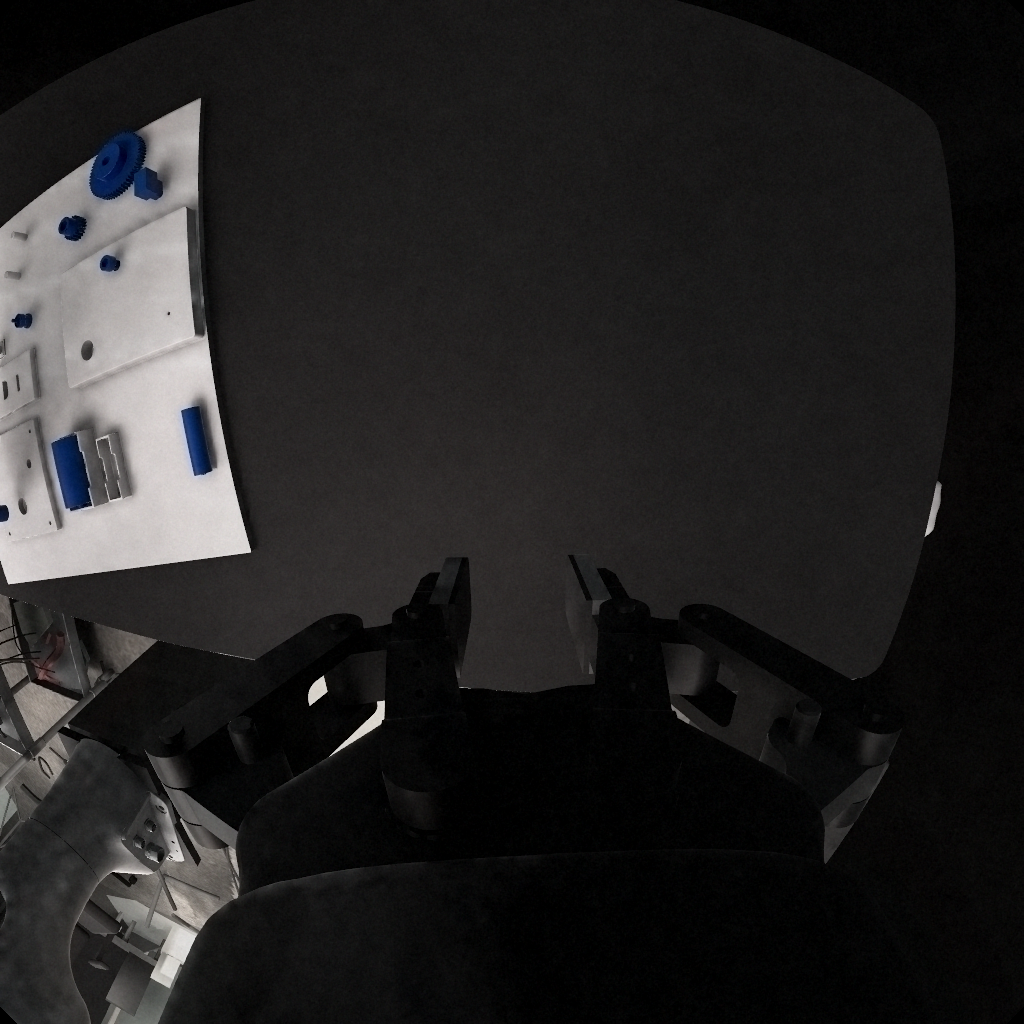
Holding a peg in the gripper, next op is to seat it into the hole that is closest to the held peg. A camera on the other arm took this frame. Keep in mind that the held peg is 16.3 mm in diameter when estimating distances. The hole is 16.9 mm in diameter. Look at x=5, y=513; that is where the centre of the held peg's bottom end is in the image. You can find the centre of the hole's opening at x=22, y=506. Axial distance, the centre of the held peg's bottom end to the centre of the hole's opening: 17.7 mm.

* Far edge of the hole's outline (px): x=18, y=507
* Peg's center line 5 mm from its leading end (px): x=2, y=513
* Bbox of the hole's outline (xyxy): [18, 497, 26, 514]
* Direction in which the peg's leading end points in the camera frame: [-0.01, -0.11, 0.99]
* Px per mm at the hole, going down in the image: 1.0
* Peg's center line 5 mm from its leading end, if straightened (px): x=2, y=514
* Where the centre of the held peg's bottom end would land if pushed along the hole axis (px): x=17, y=508
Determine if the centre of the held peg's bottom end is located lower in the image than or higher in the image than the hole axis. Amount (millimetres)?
0.2 mm lower
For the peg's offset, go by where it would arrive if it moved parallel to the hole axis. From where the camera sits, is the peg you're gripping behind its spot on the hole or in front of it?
Behind
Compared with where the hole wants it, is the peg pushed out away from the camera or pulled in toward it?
Pushed out
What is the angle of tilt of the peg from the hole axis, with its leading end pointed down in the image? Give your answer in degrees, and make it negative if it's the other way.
+9.1
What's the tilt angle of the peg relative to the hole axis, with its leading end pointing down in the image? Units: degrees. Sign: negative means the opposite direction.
+9.1
